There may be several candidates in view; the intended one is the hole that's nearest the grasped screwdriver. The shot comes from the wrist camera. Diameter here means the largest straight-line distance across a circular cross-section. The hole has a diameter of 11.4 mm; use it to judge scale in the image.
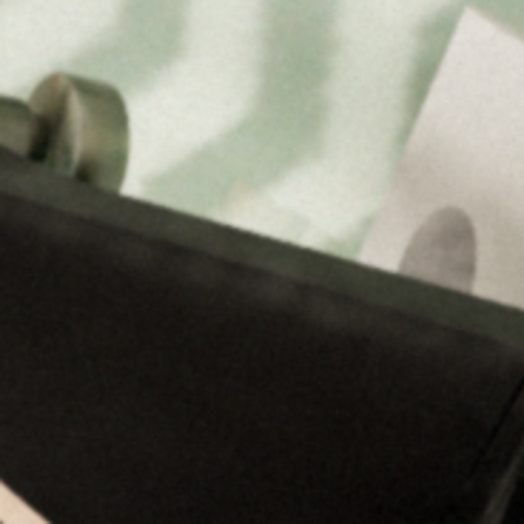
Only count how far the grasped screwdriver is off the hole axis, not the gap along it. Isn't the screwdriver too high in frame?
Yes
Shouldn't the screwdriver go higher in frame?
No
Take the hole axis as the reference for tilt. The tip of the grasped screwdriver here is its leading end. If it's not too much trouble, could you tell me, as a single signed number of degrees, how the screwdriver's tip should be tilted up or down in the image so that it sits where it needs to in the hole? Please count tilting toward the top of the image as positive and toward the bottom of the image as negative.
-5°
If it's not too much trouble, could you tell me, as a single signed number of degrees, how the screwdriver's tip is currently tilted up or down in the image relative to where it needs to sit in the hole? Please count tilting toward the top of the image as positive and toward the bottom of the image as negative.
+5°
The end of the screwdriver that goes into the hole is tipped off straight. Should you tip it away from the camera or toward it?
toward
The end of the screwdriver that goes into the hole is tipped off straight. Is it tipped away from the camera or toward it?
away
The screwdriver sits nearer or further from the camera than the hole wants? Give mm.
Further, 0.8 mm.
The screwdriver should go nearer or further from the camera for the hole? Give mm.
Nearer, 0.8 mm.
